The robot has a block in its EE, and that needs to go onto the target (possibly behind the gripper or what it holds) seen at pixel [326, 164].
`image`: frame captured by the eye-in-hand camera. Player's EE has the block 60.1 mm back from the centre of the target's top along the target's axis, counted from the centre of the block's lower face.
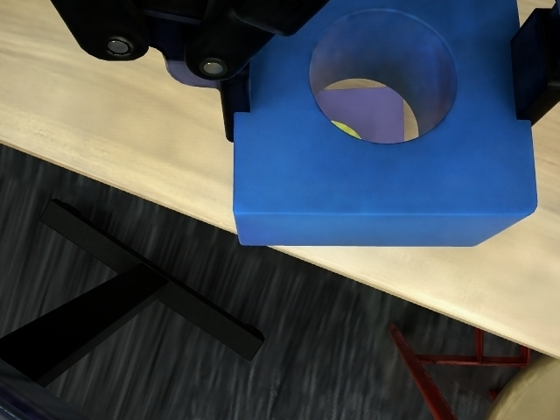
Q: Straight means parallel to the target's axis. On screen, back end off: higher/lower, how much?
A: Higher, 20°

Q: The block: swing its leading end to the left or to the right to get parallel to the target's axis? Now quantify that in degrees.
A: 7° right

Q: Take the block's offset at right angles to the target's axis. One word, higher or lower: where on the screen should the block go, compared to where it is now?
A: lower

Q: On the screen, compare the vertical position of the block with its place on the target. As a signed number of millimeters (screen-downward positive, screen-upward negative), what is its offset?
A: -11.2 mm

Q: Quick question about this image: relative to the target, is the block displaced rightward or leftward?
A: It's displaced rightward.

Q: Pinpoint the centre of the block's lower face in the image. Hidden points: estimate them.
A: (358, 131)

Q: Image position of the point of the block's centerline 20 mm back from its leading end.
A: (369, 104)

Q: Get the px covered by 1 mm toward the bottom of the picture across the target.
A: 2.3

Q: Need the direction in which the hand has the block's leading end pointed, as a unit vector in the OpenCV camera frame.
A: [-0.03, 0.25, 0.97]

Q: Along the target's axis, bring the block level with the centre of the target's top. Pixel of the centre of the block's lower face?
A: (353, 138)
